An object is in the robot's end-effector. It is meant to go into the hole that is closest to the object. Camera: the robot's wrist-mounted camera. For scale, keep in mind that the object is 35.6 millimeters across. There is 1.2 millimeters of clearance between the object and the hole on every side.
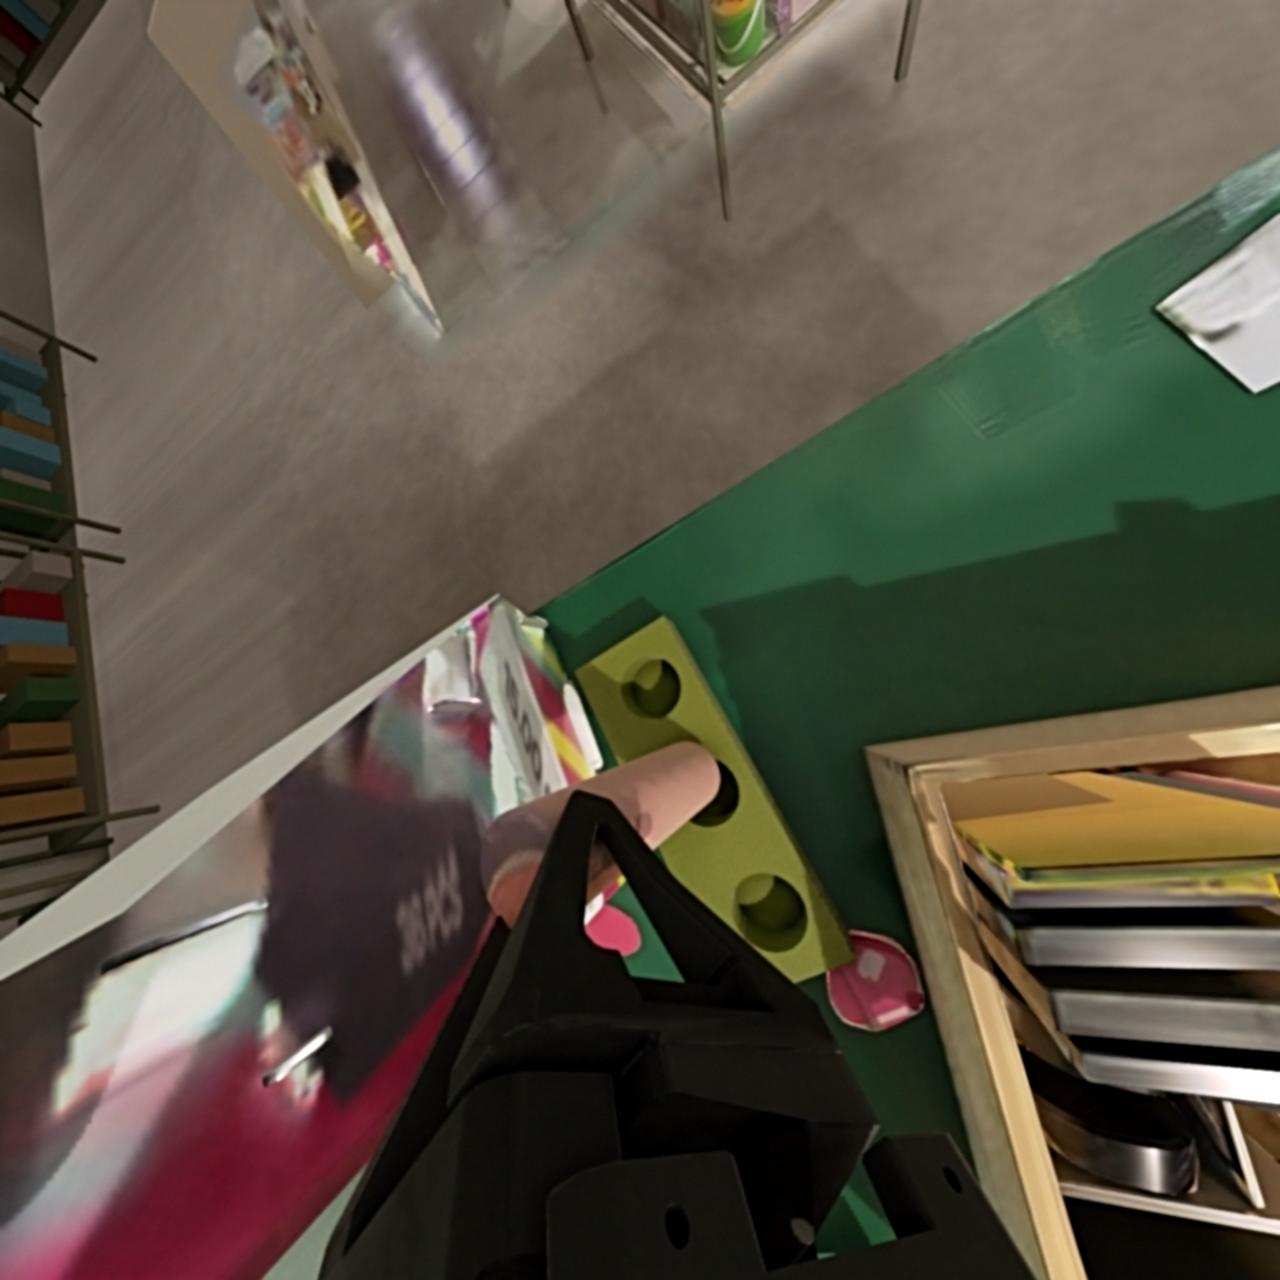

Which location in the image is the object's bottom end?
[689, 773]
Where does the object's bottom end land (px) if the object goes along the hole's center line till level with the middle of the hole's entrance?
[691, 772]
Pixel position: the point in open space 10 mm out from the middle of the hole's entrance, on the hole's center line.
[701, 795]
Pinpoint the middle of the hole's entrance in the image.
[704, 791]
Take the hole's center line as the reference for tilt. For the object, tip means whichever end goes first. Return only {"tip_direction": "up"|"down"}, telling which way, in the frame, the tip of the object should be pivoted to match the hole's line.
{"tip_direction": "down"}
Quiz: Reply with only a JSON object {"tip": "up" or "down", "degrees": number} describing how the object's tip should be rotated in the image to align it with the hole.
{"tip": "down", "degrees": 4}
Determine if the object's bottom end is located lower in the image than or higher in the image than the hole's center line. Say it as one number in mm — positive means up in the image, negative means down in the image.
10.1
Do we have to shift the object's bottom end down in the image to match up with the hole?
yes
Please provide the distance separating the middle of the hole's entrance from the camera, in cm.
25.1 cm
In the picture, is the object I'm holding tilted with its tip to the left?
No
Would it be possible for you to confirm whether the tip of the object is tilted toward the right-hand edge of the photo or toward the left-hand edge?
It is tilted toward the right-hand edge.
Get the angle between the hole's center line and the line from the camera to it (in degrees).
16°
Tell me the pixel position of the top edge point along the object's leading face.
[688, 741]
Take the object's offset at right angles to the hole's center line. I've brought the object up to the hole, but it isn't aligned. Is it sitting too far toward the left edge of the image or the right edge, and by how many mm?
The left edge, 7.5 mm
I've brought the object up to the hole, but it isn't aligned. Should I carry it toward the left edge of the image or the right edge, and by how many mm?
The right edge, 7.5 mm
